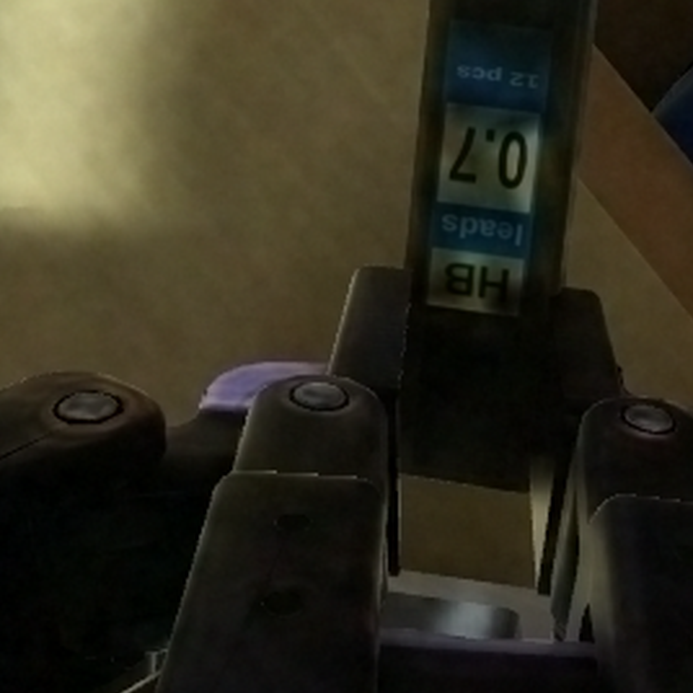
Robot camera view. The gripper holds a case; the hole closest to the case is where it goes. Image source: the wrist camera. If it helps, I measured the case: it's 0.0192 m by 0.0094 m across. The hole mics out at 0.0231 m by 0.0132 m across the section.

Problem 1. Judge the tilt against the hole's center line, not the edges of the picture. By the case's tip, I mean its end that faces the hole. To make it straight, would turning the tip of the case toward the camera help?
Yes
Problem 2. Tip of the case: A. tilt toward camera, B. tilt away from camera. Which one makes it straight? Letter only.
A
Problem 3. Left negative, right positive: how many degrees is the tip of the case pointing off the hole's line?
5°
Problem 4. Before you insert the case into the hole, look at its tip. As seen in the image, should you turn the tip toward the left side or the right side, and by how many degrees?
The left side, 5 degrees
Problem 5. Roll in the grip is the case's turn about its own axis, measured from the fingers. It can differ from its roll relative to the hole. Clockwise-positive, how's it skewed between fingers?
+12°
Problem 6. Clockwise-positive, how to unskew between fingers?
-12°
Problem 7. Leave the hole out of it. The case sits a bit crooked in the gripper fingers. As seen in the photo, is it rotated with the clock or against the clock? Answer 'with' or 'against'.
with
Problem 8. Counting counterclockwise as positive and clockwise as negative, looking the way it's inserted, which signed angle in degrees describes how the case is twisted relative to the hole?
-13°
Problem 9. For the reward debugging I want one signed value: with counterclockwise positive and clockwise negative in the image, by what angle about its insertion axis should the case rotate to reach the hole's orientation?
13°
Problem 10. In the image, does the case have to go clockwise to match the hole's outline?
No.
